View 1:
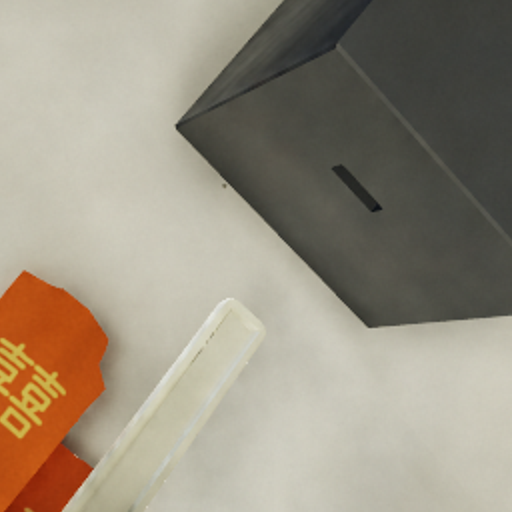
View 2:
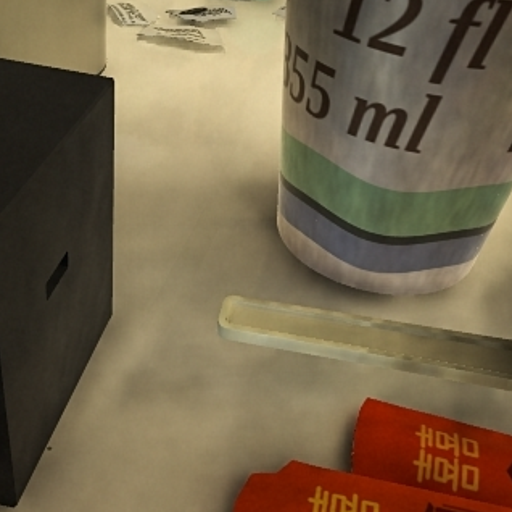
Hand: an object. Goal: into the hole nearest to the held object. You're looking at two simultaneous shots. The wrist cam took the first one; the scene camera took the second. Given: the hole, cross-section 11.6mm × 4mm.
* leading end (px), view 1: [247, 313]
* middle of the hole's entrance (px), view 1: [357, 188]
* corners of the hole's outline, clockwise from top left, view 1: [330, 167], [342, 163], [384, 209], [371, 212]
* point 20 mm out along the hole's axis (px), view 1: [293, 269]
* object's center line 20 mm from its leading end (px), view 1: [180, 404]
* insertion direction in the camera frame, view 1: [0.59, -0.75, 0.31]
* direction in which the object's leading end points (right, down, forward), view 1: [0.56, -0.77, 0.32]
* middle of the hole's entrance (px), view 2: [57, 275]
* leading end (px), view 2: [220, 315]
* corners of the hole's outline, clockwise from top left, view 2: [67, 249], [68, 266], [46, 301], [45, 284]
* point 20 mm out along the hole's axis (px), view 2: [160, 296]
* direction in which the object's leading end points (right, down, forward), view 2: [-0.98, -0.17, 0.08]
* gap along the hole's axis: 32 mm
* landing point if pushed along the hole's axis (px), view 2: [54, 281]
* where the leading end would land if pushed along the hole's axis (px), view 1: [350, 181]
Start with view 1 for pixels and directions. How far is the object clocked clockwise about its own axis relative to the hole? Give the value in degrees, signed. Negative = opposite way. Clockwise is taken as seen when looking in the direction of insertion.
-2
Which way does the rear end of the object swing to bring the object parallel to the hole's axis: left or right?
left
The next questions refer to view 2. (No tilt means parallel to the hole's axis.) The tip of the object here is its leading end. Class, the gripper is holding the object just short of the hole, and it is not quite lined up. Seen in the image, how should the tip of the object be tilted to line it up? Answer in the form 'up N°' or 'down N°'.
up 2°
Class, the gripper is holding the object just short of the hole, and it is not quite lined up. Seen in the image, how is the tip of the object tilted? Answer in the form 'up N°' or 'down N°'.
down 2°
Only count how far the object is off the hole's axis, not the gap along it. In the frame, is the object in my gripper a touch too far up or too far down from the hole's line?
down
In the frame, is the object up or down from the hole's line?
It's down from the line in the frame.
